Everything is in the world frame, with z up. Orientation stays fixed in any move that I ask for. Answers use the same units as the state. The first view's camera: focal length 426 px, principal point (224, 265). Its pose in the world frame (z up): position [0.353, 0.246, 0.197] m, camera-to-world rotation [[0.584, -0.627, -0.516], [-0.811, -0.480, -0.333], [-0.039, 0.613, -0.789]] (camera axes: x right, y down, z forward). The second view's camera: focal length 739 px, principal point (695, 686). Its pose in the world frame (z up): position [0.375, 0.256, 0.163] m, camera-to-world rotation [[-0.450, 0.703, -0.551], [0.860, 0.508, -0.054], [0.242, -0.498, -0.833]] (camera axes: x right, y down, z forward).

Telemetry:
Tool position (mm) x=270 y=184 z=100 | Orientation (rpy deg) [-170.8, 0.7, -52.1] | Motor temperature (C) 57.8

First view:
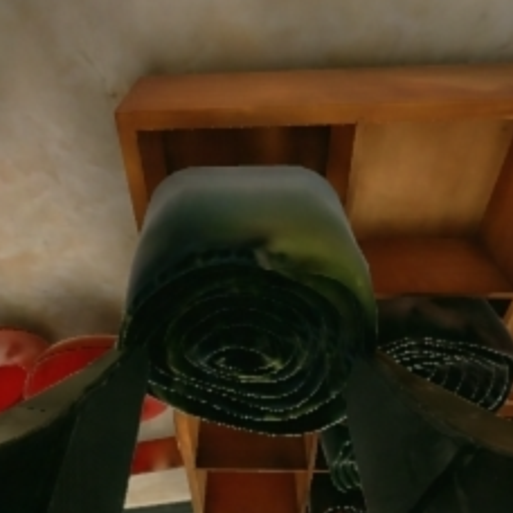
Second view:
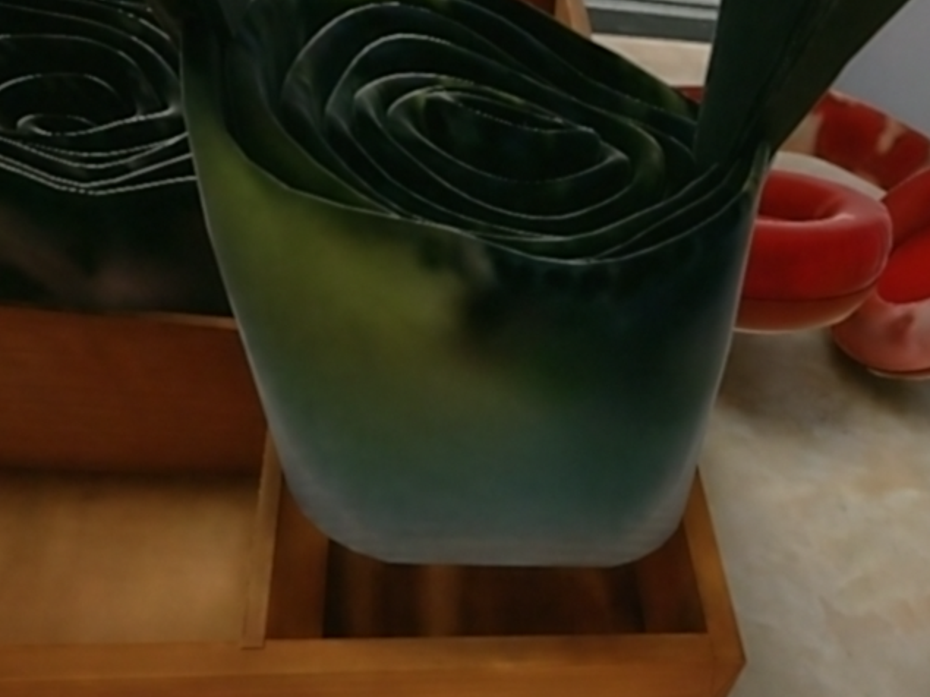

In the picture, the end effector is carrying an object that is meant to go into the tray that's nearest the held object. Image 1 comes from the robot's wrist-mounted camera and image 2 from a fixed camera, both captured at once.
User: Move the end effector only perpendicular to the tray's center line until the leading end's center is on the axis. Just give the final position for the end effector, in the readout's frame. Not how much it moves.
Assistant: x=280 y=190 z=100
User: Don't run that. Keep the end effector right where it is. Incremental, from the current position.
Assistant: x=0 y=0 z=0
